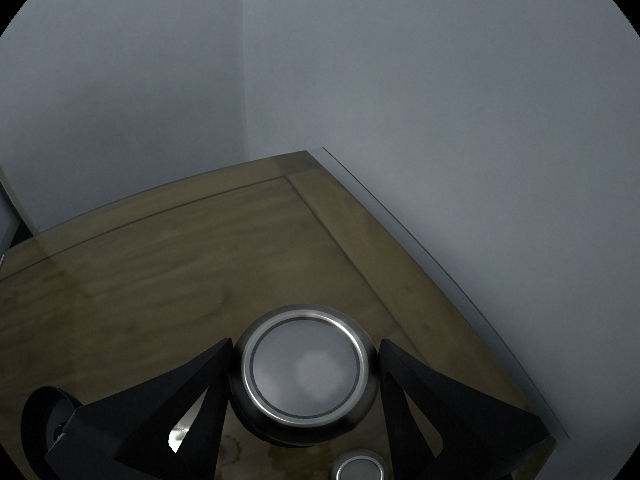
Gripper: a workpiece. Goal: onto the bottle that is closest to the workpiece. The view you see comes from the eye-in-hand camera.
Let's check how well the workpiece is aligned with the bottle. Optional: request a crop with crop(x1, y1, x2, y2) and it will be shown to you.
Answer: crop(180, 200, 460, 480)
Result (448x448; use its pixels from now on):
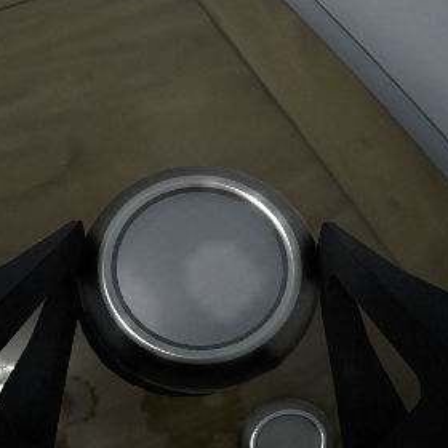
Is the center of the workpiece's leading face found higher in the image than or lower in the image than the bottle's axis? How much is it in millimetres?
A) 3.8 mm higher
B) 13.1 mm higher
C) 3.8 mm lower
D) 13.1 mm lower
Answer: A
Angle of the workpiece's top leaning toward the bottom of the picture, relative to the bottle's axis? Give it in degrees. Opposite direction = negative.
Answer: 0
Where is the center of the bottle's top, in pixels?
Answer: (183, 290)
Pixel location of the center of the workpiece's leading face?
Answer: (199, 276)
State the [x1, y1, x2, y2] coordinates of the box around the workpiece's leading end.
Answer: [82, 174, 317, 393]
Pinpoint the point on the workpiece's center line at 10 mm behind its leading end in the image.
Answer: (199, 266)
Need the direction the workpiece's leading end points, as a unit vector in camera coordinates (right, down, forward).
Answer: [-0.05, 0.69, 0.72]
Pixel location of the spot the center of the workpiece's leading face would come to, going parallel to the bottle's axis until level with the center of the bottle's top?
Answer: (199, 277)
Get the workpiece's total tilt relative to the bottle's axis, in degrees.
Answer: 1°
